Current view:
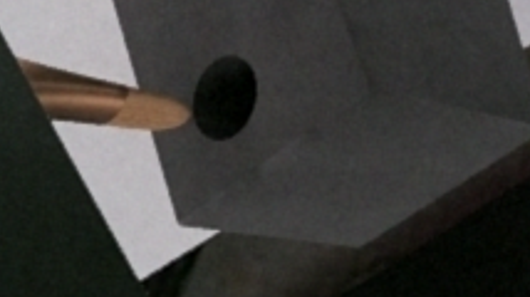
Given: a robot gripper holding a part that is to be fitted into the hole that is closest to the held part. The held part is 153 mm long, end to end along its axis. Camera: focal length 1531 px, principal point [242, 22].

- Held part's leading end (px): [187, 118]
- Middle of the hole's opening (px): [224, 98]
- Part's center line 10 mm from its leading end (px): [100, 103]
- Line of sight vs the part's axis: 61.4°
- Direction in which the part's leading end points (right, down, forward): [0.85, 0.18, 0.50]
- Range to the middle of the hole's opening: 16.0 cm
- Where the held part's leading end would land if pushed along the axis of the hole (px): [220, 124]
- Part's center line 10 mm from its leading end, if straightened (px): [114, 104]

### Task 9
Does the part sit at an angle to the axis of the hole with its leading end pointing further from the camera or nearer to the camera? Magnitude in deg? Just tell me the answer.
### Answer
Nearer, 15.0°

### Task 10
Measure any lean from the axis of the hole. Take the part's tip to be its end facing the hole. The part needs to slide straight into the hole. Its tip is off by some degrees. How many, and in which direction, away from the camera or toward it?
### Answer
15.0 degrees, toward the camera.

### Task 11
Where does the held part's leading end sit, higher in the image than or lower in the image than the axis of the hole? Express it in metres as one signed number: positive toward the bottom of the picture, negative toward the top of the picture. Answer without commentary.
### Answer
0.0028

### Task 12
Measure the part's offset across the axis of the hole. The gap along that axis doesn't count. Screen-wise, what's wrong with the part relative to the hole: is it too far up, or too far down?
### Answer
It's too far down on the screen.
